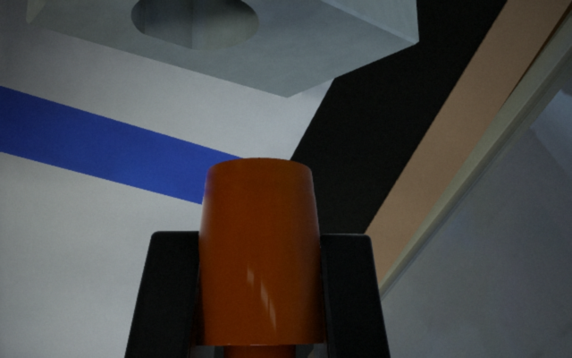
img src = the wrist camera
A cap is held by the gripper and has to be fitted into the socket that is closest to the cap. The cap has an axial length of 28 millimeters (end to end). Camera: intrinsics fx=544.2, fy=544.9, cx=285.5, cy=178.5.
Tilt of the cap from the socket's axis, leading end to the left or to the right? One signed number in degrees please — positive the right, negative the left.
+1

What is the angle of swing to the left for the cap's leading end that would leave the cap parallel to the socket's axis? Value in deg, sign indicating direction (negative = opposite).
+1

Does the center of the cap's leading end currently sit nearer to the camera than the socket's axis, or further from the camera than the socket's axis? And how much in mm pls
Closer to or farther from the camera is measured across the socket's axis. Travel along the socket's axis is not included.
0 mm

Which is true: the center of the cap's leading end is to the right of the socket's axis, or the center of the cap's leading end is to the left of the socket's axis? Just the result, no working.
right

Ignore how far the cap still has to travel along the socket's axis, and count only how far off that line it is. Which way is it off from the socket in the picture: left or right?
Right

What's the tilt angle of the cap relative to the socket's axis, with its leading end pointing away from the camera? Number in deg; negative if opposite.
+4

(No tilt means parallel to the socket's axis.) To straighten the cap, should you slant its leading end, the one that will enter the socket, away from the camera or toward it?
toward

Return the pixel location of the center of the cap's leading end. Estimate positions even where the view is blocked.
(259, 172)

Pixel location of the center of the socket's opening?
(196, 22)

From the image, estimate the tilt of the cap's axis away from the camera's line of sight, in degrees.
74 degrees

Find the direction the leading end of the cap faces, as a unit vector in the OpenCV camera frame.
[-0.02, -0.96, 0.27]

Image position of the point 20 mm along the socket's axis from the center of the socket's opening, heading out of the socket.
(194, 154)

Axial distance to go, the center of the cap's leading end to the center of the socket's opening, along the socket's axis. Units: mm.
23 mm

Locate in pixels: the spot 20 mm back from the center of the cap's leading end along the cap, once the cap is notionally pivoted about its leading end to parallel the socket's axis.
(260, 318)

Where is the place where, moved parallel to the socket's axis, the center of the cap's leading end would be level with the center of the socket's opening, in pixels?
(258, 25)
